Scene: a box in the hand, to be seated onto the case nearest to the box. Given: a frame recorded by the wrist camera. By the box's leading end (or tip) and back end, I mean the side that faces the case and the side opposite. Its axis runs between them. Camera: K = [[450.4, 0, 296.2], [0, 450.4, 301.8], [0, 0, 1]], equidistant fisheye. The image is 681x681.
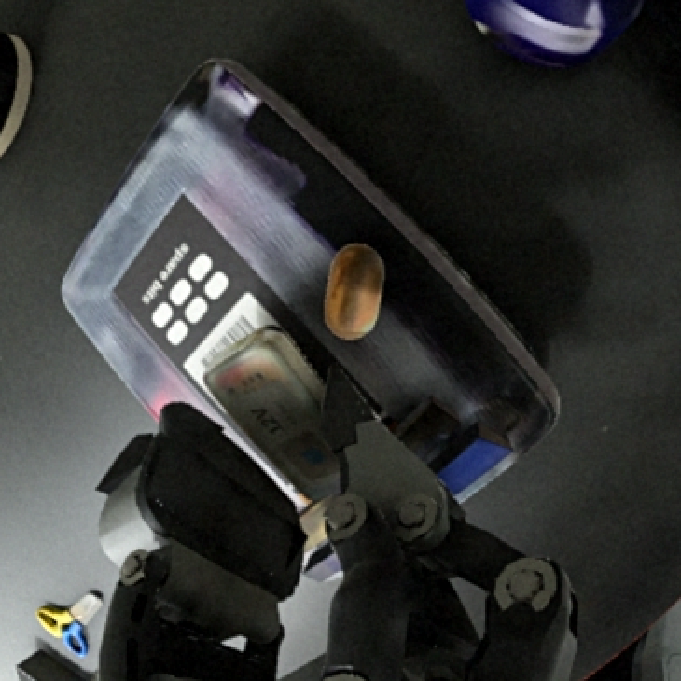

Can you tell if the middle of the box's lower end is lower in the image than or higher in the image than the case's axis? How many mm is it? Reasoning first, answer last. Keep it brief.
Leading end at (297, 409), case at (264, 347)
Gap along the axis ≈ 9.4 mm
Pushed straight on, it lands at (305, 398)
Its miss has a component of 47.8 px toward the bottom of the picture
Scale that way ≈ 3.09 px/mm
Offset = 47.8 / 3.09 = 15.5 mm
=> Lower, 15.5 mm

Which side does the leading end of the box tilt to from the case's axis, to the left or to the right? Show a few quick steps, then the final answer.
Leading end at (297, 409)
10 mm back along its center line: (290, 431)
If it were straight, that would be at (287, 423)
The difference has a component of 3.1 px to the right
At about 3.57 px/mm, that's 3.1 / 3.57 = 0.9 mm
Its back end leans asin(0.9 / 10) = 5° that way, so its leading end points to the left
=> Left

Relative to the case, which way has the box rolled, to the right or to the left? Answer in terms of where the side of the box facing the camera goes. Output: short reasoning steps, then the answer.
Across its leading end, its midline runs from (240, 337) to (346, 470)
Matched to the case, that would run from (225, 349) to (362, 462)
So it's rolled about 13° to the right
=> Right

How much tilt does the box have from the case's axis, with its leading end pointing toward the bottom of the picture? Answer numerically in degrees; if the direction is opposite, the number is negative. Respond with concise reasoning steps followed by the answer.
Leading end at (297, 409)
10 mm back along its center line: (290, 431)
If it were straight, that would be at (287, 423)
The difference has a component of 8.2 px toward the bottom of the picture
At about 3.33 px/mm, that's 8.2 / 3.33 = 2.5 mm
Its back end leans asin(2.5 / 10) = 14° that way, so its leading end points toward the top of the picture
=> -14

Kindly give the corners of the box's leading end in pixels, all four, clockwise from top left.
(207, 356), (276, 316), (381, 456), (313, 482)

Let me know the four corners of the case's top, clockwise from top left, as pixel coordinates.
(208, 57), (564, 423), (320, 586), (46, 281)

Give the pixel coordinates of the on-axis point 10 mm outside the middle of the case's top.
(252, 355)
